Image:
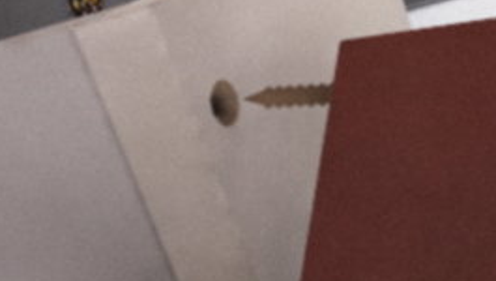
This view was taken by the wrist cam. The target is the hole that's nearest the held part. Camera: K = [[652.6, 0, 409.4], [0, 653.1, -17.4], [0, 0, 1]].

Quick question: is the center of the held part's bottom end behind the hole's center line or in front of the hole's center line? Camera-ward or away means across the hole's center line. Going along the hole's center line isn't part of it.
In front

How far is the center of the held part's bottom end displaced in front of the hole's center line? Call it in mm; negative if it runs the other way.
+4

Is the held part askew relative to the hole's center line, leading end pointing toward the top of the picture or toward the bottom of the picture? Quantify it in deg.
Up, 8°

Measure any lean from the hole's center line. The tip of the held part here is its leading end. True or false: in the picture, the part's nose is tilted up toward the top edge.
True
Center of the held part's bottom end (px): (242, 99)
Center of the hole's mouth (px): (225, 103)
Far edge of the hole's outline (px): (236, 100)
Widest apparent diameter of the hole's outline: 40 px
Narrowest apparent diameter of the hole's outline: 24 px
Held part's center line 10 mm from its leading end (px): (299, 95)
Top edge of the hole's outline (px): (221, 83)
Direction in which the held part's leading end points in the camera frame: [-0.94, 0.10, 0.32]
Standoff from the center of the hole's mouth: 6 mm
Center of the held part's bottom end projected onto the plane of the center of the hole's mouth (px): (210, 106)
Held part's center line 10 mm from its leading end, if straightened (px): (298, 86)
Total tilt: 8°
